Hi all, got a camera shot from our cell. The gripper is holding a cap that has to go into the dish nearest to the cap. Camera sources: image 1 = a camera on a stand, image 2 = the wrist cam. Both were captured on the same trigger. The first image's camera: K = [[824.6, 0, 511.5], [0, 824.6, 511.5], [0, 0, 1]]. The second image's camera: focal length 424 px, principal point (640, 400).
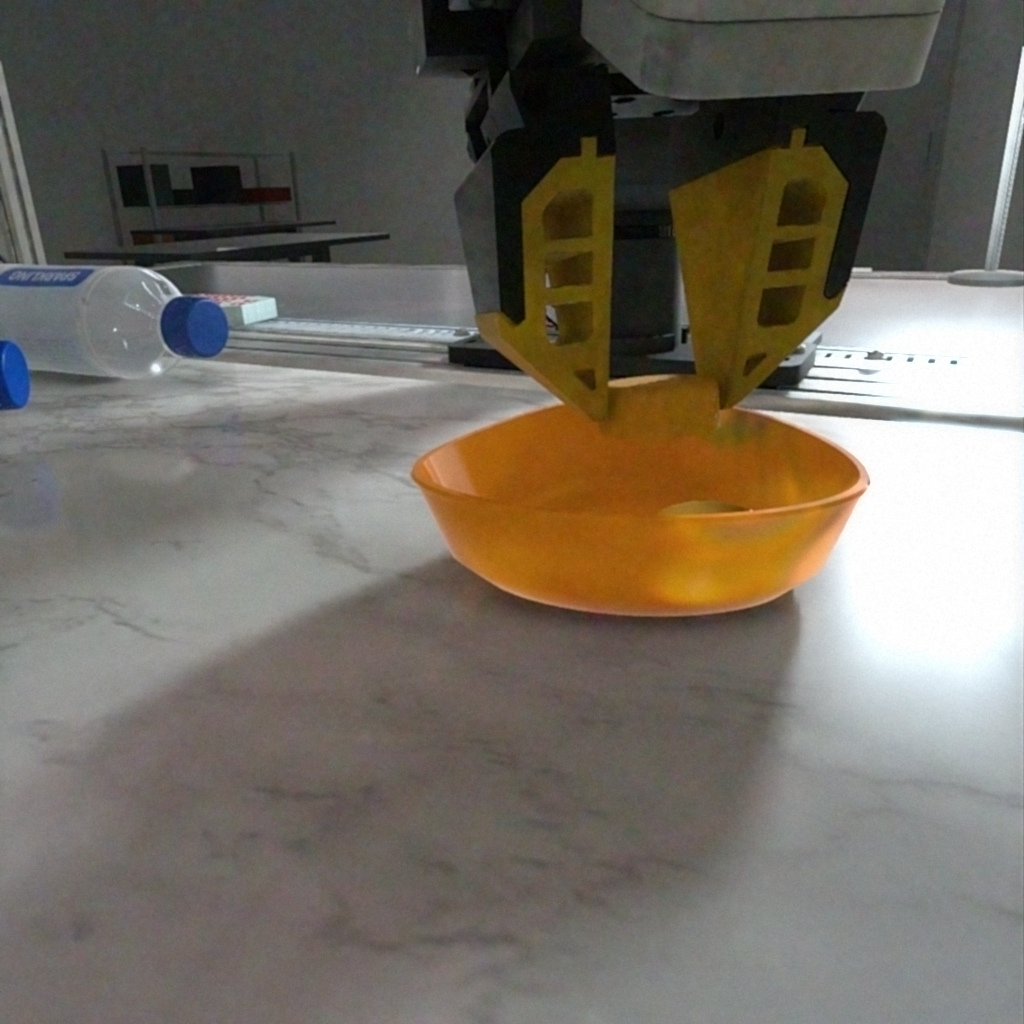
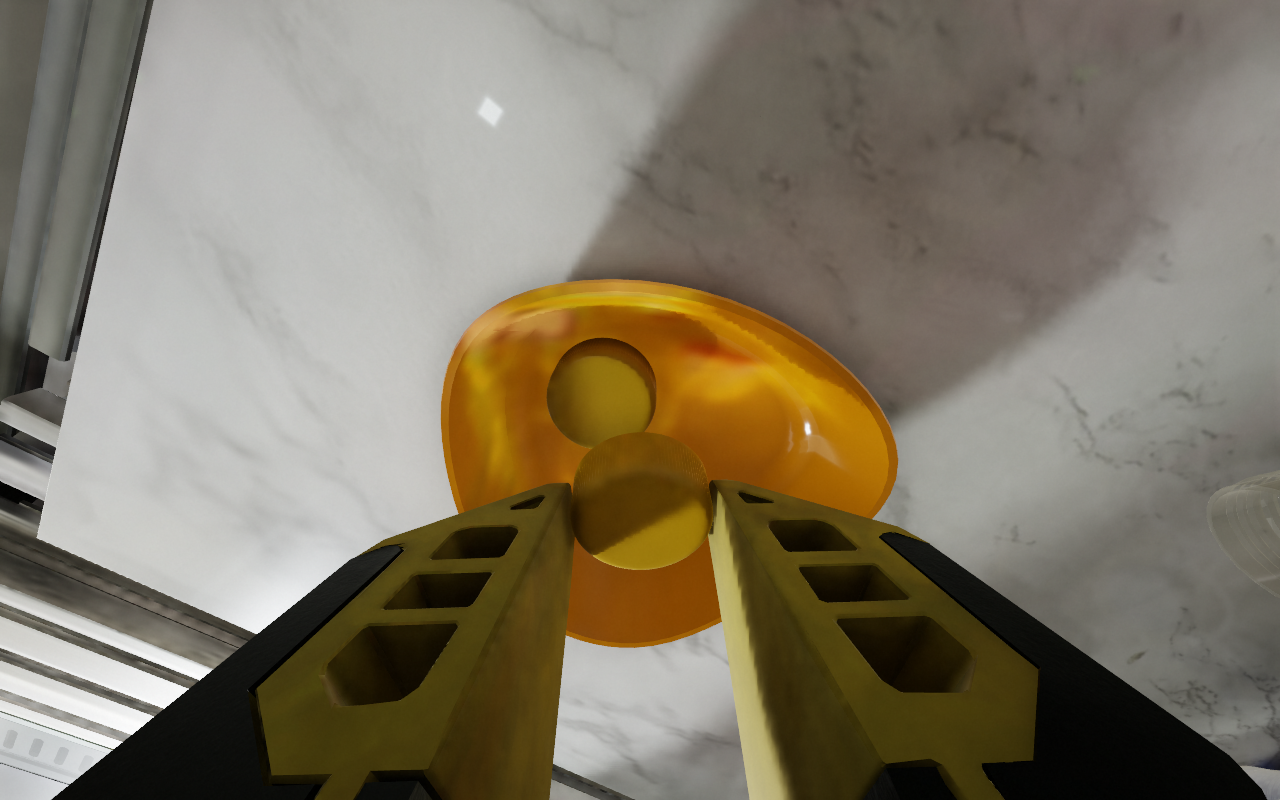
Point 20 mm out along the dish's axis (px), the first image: (635, 372)
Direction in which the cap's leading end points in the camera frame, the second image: [-0.02, -0.51, 0.86]
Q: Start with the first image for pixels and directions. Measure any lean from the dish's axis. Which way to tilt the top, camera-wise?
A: Toward the camera.
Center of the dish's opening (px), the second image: (658, 491)
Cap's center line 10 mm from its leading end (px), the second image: (641, 518)
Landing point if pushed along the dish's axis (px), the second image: (640, 470)
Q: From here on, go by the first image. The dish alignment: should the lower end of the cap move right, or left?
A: Left
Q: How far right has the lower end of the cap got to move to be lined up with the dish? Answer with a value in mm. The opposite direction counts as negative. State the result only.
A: -6.1
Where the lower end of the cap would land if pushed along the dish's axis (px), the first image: (657, 454)
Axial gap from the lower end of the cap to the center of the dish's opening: 6.5 mm
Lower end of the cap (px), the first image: (658, 429)
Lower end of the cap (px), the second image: (640, 485)
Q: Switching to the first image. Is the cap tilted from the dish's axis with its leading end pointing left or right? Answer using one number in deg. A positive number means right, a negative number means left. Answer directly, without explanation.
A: +4
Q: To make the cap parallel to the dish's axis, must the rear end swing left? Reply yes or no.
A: No
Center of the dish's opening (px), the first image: (633, 448)
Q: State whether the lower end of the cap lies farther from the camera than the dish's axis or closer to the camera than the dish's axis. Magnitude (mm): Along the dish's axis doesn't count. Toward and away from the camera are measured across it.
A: 4.2 mm closer
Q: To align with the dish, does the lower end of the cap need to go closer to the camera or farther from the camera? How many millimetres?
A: 4.2 mm farther
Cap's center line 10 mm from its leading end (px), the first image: (656, 389)
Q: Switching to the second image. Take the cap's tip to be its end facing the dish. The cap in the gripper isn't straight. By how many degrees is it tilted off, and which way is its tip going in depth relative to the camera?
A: 8°, tip toward the camera
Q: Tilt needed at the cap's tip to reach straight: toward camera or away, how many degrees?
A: Away, 8°
